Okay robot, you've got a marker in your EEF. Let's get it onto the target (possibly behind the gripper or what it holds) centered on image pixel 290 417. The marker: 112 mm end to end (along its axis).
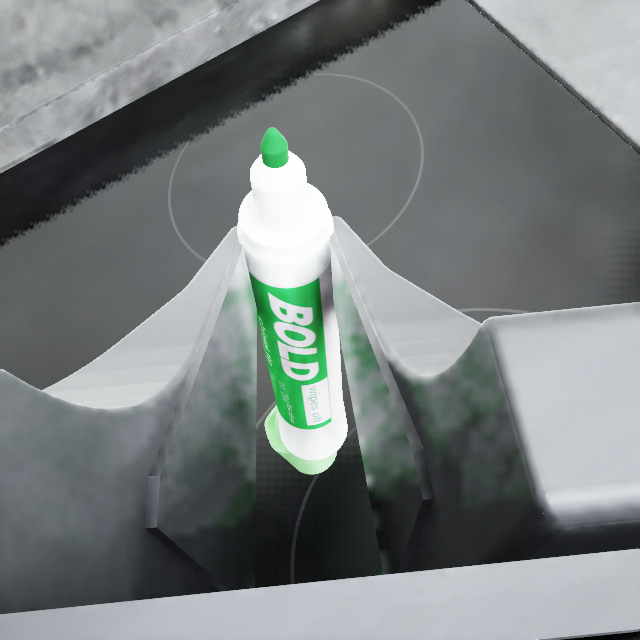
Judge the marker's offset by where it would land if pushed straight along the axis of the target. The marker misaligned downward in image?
Yes
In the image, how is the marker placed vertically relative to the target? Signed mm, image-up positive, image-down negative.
-6 mm
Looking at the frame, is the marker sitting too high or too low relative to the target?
Too low
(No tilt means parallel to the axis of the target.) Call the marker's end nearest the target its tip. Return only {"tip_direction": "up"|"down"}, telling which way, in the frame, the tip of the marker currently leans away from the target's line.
{"tip_direction": "down"}
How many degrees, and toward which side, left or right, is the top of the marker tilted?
10 degrees, right
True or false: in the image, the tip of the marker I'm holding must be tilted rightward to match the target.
True
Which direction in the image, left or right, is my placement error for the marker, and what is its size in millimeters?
Right, 8 mm
